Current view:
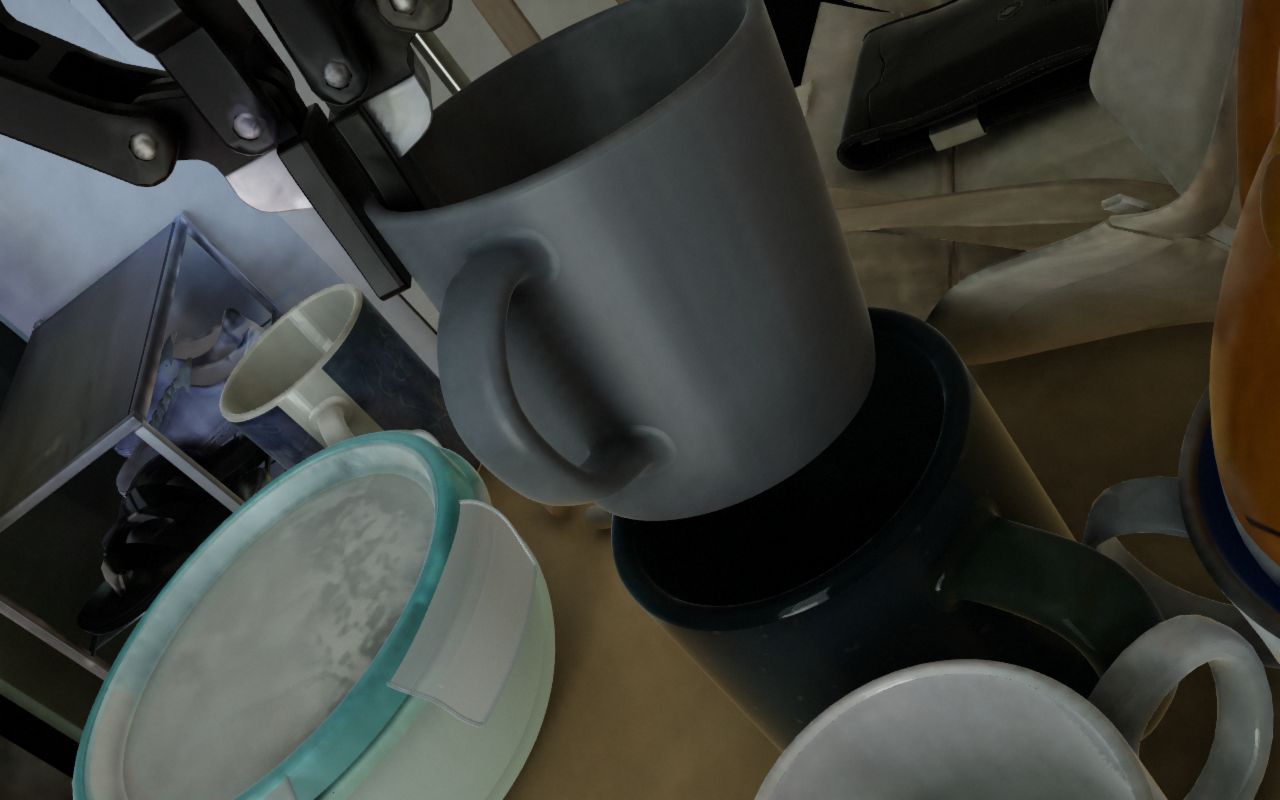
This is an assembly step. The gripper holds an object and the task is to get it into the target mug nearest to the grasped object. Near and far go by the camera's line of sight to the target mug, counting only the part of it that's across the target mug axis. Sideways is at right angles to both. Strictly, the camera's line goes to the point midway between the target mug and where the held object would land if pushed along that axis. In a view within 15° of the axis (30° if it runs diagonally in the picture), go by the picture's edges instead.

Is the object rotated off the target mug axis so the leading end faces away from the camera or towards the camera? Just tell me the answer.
towards
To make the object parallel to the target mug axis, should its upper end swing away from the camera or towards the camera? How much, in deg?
3° towards
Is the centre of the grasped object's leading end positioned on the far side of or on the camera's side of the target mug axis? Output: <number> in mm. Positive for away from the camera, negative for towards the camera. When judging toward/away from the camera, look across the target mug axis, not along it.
5.4
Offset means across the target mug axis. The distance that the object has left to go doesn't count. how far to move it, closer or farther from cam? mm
closer, 5.4 mm
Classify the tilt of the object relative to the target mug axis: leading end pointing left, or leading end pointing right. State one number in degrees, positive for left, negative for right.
9
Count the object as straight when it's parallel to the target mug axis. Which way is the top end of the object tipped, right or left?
It's tipped right.
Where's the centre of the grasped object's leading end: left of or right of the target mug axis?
left
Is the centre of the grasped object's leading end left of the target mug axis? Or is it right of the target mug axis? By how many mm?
3.2 mm left
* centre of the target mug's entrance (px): [773, 450]
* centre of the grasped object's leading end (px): [722, 408]
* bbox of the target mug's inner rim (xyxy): [624, 316, 944, 605]
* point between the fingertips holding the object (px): [422, 262]
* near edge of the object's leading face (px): [783, 484]
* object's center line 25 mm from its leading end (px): [677, 324]
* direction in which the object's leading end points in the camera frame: [0.43, 0.76, 0.49]
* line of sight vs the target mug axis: 52°
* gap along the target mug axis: 14.9 mm
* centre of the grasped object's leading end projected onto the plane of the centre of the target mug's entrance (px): [754, 448]
